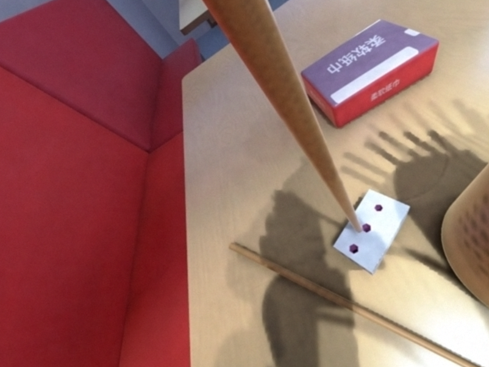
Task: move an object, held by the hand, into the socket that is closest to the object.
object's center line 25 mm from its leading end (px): [354, 221]
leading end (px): [358, 229]

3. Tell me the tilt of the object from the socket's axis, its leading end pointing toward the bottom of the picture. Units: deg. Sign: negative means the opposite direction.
-2.9

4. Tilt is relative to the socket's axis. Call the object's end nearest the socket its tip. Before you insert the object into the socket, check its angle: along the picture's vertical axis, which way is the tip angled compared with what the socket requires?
Up
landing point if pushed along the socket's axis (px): [360, 232]

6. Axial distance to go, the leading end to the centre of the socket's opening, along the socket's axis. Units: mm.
Can't tell exactly at this size: roughly 0 to 13 mm. A closer look would settle it.
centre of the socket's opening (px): [366, 227]

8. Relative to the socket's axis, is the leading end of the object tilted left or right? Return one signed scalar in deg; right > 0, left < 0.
1.8

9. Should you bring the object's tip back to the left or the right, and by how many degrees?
The left, 1.8°

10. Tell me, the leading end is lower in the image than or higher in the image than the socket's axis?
lower
